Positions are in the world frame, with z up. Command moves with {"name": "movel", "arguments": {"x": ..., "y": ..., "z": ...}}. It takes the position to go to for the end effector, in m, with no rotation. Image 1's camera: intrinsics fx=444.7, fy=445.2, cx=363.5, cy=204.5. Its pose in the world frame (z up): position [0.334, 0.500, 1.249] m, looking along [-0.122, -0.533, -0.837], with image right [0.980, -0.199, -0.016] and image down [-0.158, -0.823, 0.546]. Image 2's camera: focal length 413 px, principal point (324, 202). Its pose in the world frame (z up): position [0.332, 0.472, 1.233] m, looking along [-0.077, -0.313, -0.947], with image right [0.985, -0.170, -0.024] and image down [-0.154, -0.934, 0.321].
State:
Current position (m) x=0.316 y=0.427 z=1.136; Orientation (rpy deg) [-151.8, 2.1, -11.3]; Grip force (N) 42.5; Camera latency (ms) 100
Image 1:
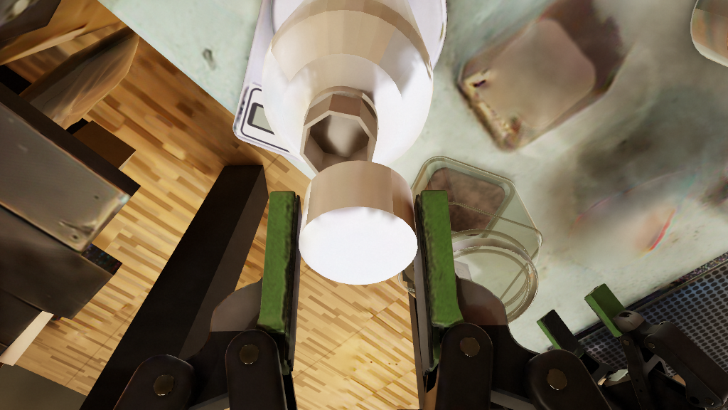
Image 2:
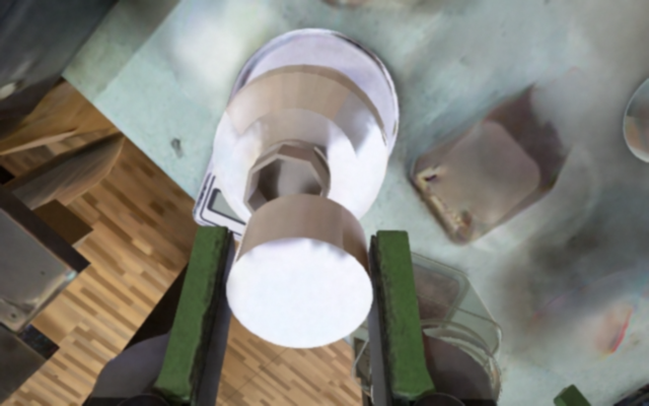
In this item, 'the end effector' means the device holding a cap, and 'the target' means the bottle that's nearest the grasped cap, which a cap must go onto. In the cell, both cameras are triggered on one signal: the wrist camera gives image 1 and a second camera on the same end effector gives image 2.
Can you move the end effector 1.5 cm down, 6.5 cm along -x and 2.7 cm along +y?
{"name": "movel", "arguments": {"x": 0.251, "y": 0.454, "z": 1.121}}

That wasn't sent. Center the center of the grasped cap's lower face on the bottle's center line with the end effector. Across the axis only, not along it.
{"name": "movel", "arguments": {"x": 0.309, "y": 0.434, "z": 1.136}}
